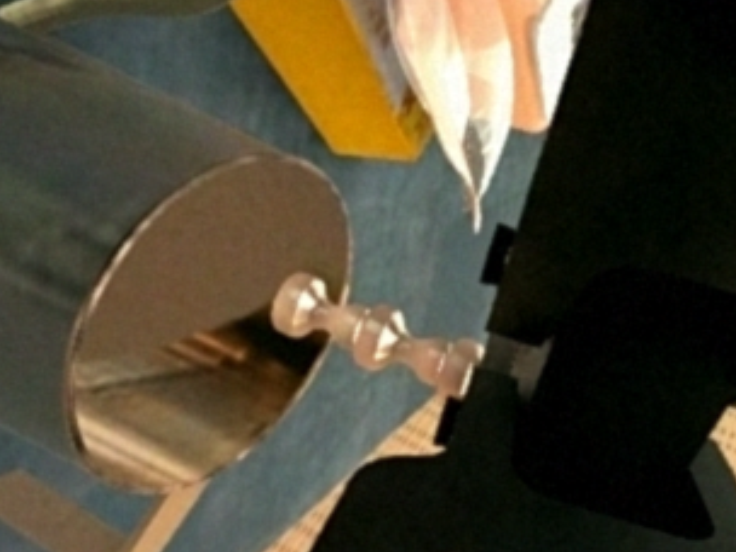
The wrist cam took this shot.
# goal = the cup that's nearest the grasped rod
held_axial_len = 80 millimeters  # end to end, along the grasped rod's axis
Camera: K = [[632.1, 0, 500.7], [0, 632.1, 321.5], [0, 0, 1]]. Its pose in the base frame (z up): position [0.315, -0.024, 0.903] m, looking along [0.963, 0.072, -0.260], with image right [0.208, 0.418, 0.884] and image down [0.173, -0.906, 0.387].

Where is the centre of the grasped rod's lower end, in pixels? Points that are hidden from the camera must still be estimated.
(288, 300)
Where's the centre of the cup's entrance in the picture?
(243, 329)
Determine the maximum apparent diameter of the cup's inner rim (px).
361 px
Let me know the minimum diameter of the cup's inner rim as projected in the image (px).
220 px
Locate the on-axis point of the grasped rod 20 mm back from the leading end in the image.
(387, 340)
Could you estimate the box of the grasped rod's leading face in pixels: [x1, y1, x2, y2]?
[269, 270, 307, 329]
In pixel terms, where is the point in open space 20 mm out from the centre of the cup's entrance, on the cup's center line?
(332, 373)
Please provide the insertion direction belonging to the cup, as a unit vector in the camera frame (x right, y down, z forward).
[-0.88, -0.39, 0.26]
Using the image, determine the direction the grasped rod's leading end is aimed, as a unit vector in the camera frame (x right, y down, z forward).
[-0.92, -0.36, 0.15]
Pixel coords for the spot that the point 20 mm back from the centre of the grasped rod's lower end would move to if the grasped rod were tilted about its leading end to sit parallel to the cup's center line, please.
(380, 344)
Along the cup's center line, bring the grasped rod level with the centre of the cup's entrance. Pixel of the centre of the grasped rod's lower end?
(264, 288)
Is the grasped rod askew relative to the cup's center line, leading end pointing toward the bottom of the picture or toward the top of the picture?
Down
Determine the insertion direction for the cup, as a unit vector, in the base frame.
[0.00, 0.00, -1.00]
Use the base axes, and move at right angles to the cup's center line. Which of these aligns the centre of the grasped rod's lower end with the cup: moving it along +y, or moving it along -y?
-y
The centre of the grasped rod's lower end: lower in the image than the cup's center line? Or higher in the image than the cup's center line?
Higher
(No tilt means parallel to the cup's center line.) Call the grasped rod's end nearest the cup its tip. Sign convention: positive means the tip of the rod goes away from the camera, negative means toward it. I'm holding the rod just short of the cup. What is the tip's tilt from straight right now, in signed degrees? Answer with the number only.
-6
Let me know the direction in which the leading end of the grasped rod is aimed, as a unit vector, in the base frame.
[-0.11, -0.05, -0.99]
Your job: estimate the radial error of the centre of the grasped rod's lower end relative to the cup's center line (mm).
8 mm
